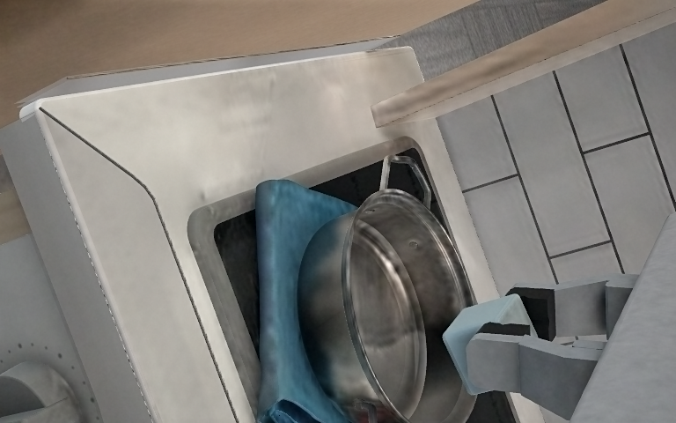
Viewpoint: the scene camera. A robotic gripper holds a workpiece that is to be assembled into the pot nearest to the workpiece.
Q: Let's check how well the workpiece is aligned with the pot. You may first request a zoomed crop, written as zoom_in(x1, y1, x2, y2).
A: zoom_in(200, 13, 610, 423)
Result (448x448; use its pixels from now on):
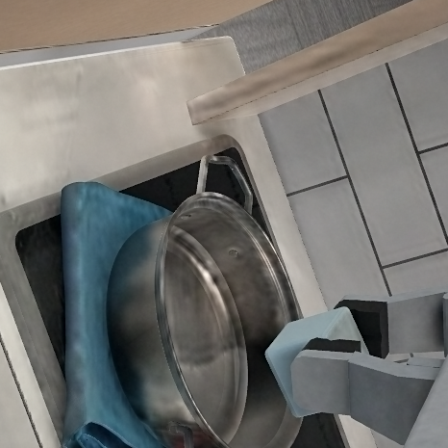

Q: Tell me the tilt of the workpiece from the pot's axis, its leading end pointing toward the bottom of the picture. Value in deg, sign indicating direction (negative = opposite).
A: +2.2

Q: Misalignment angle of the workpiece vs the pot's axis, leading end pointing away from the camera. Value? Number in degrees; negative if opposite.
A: +0.1

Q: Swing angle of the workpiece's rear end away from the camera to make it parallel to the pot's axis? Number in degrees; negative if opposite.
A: +0.1

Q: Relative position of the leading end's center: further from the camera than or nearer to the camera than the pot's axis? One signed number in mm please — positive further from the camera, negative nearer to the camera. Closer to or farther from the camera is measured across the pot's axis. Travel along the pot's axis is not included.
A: -28
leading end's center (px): (289, 370)
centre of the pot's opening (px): (240, 324)
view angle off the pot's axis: 60.8°
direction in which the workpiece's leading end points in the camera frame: [-0.79, 0.30, 0.53]
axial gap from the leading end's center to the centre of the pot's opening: 29 mm
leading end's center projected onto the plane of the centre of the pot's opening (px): (214, 386)
